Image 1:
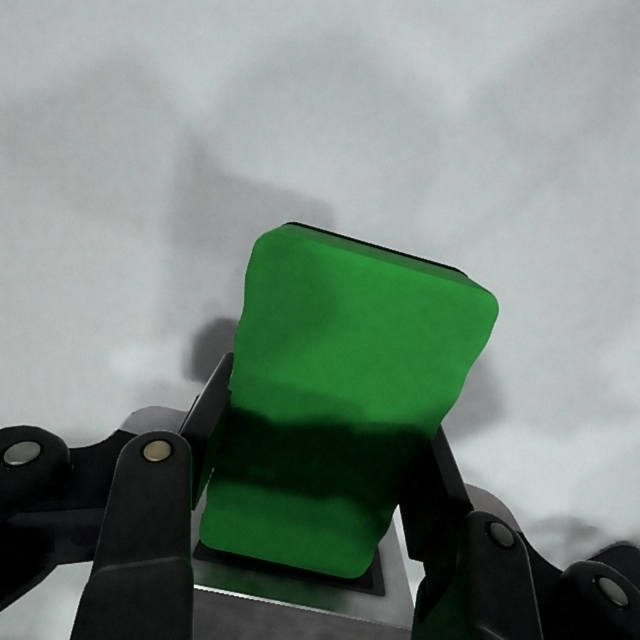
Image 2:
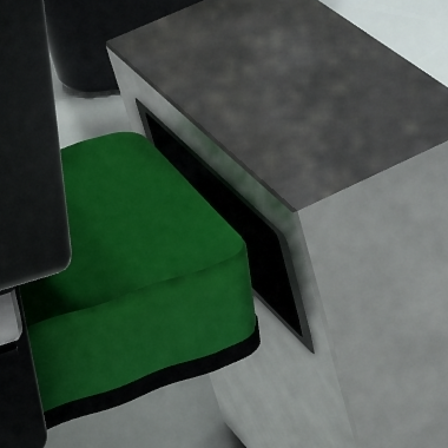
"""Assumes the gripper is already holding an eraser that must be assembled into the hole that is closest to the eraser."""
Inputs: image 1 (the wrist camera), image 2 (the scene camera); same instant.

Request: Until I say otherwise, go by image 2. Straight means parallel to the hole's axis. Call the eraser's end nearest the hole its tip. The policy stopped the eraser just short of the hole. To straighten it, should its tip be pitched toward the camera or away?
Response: Its tip should be pitched toward the camera.
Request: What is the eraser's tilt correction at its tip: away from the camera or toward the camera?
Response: The tip needs 2° toward the camera.
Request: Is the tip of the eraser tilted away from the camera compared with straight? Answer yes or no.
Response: yes
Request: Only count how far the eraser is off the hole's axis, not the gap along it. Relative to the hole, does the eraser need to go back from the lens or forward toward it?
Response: Back from the lens, 5.2 mm.
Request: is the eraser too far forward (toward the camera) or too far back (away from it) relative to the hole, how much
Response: too far forward, 5.2 mm
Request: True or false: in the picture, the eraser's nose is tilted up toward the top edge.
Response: False
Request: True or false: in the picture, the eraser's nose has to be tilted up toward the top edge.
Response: True
